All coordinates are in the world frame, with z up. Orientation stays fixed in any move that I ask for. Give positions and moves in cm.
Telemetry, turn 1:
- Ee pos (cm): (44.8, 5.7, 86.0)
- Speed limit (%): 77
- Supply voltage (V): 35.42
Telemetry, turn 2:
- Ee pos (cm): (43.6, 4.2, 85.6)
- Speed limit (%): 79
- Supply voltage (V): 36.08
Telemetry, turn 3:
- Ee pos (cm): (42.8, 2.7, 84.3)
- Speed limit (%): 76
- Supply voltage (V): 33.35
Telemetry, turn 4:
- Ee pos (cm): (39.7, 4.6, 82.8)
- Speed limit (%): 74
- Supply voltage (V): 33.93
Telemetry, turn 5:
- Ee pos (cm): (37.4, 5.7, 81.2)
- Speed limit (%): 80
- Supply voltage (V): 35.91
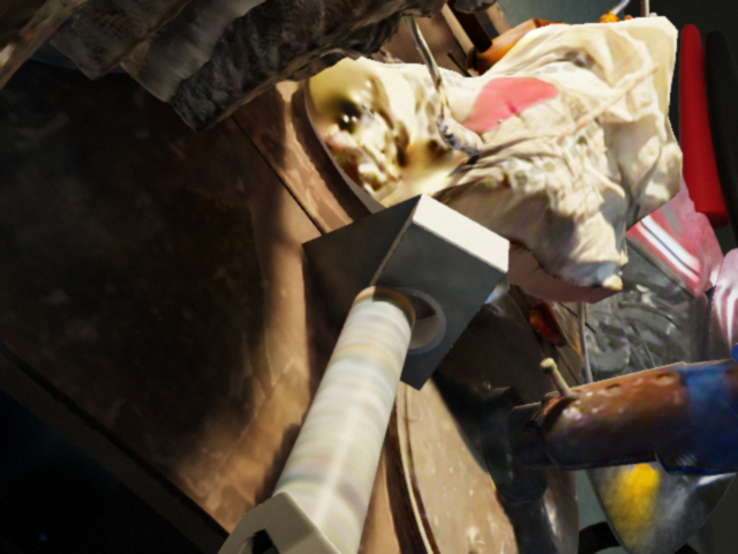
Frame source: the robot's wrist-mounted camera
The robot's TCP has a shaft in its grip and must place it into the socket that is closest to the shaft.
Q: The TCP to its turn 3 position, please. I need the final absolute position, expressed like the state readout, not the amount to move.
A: (42.8, 2.7, 84.3)
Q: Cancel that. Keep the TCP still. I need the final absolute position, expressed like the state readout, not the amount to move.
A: (37.4, 5.7, 81.2)
